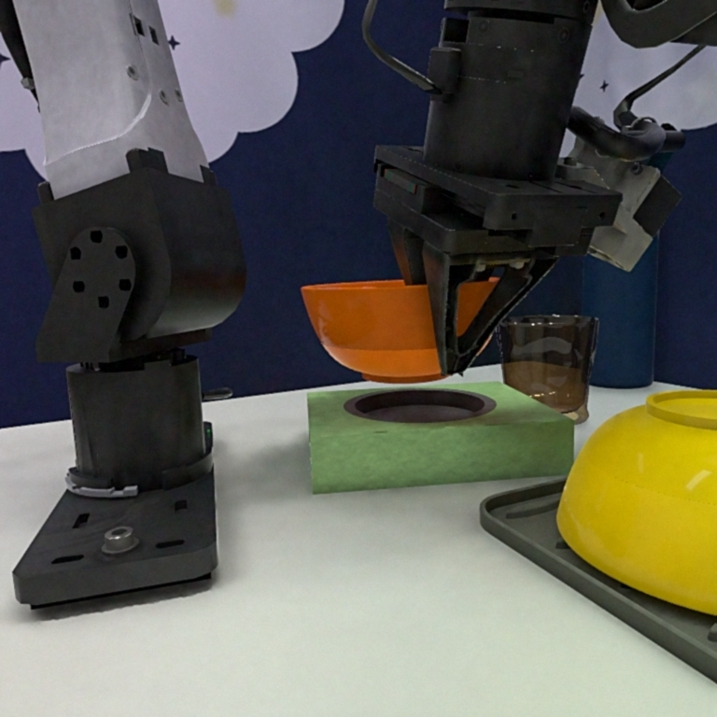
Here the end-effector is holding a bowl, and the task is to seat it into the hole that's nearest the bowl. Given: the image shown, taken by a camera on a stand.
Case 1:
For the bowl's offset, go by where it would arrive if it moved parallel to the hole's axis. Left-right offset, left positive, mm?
7 mm
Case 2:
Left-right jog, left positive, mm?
-7 mm
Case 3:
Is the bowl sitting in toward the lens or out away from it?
in
